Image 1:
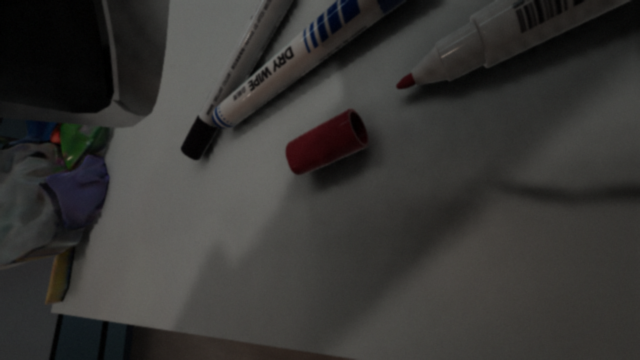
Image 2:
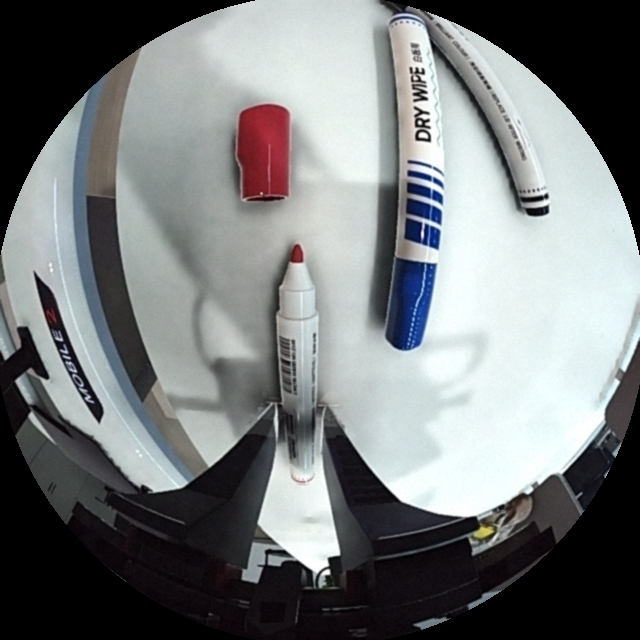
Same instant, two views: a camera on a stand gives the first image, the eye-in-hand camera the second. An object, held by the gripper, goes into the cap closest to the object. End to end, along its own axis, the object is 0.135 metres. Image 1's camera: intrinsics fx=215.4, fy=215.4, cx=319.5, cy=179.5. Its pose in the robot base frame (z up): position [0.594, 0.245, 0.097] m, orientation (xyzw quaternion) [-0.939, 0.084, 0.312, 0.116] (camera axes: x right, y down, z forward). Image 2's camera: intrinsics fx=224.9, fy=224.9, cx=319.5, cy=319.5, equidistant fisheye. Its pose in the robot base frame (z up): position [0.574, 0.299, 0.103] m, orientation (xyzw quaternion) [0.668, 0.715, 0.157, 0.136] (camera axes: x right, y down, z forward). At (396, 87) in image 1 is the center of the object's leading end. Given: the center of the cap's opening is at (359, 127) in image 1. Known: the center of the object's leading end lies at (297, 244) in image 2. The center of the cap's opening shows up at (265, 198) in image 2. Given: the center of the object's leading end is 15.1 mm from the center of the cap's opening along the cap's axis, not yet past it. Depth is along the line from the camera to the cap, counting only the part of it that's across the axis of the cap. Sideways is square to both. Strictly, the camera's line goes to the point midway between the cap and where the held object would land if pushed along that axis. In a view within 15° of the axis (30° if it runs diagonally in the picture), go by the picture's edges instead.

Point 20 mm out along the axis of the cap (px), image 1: (416, 99)
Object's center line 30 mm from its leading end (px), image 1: (508, 27)
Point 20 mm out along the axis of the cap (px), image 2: (267, 261)
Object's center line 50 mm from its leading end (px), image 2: (298, 374)
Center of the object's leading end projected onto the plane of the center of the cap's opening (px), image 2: (297, 198)
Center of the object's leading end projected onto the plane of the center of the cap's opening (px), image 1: (357, 108)
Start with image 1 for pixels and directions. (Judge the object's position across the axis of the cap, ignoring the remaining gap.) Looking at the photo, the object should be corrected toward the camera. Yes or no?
Yes
